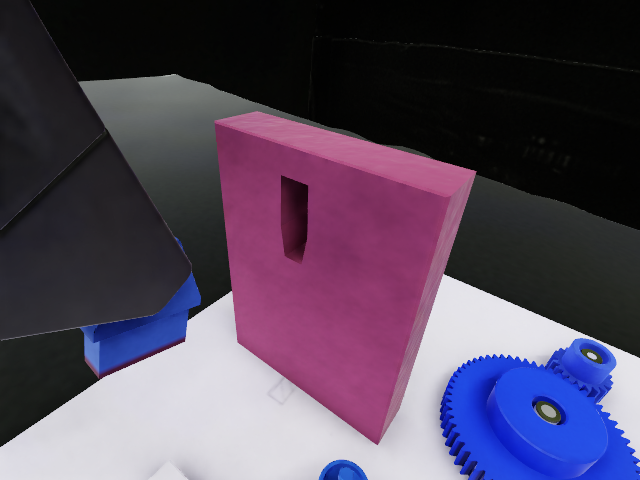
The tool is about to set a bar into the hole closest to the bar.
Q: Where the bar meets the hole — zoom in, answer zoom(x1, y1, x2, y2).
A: zoom(170, 140, 400, 370)
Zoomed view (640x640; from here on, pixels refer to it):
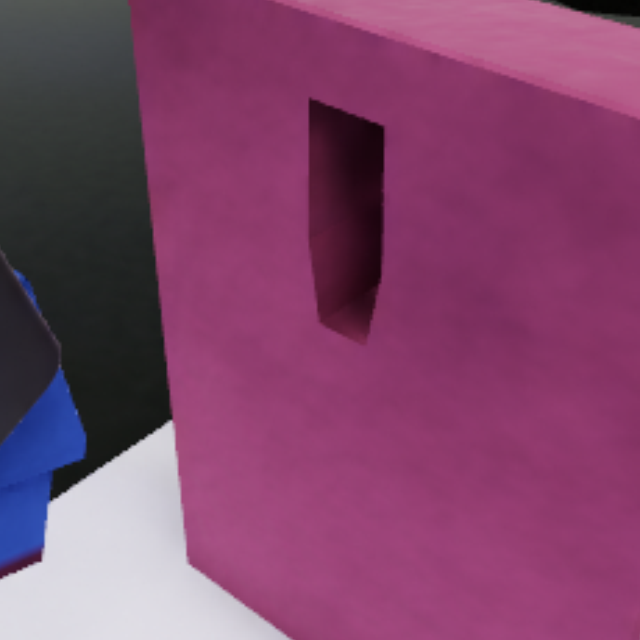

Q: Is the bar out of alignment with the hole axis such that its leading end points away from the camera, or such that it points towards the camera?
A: Away

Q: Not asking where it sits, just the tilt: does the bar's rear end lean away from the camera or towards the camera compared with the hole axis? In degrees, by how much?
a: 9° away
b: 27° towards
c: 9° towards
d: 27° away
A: c

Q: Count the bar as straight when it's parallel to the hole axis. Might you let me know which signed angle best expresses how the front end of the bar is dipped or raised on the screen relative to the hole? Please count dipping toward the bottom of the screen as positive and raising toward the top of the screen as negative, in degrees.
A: +13°

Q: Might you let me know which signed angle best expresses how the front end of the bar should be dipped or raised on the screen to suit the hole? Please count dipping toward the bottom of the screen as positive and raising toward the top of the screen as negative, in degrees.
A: -13°

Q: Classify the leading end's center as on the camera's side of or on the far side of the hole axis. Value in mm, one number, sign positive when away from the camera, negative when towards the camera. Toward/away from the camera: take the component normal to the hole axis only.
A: 0.3

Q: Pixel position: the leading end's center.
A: (55, 399)

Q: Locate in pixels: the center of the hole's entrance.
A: (344, 232)

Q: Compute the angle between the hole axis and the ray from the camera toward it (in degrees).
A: 49

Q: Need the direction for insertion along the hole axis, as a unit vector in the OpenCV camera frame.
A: [0.60, -0.41, 0.69]

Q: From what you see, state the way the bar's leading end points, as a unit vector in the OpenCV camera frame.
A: [0.59, -0.16, 0.79]

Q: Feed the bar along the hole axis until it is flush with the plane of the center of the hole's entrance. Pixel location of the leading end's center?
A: (343, 232)
